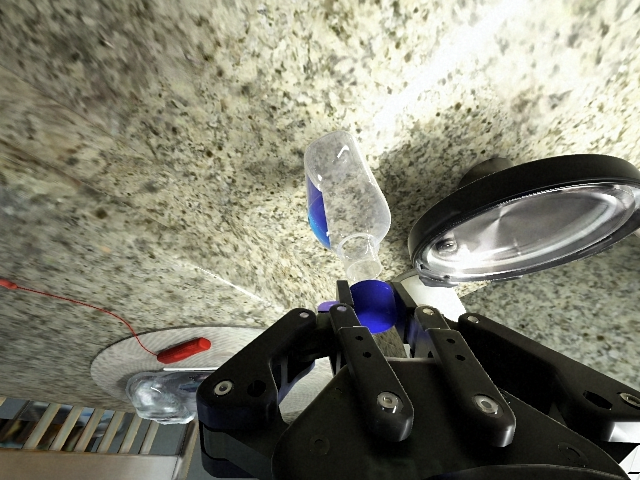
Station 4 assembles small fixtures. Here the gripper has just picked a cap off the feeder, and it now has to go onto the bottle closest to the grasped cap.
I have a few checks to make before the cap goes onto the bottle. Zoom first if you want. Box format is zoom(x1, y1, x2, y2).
zoom(310, 220, 420, 330)
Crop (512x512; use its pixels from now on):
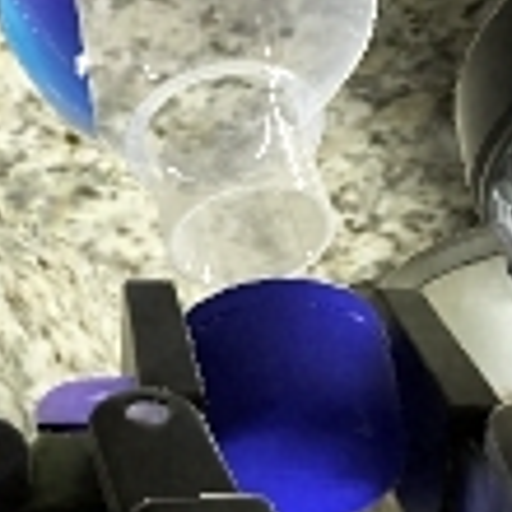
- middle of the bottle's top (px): (249, 237)
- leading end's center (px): (274, 348)
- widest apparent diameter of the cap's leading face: 221 px
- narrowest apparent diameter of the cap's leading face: 135 px
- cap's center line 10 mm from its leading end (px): (284, 410)
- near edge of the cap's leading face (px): (256, 278)
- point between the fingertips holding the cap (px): (264, 349)
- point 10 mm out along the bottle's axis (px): (264, 291)
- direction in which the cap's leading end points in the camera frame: [0.03, -0.64, 0.76]
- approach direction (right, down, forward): [-0.08, -0.68, 0.73]
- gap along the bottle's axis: 18.0 mm
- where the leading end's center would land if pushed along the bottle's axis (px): (247, 247)

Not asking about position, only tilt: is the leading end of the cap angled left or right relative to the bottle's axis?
right

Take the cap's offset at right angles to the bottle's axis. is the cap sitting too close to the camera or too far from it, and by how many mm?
too far from the camera, 2.1 mm

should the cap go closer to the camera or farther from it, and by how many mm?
closer to the camera, 2.1 mm

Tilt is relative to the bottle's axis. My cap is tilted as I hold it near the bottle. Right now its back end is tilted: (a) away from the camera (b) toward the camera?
b
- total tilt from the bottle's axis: 7°
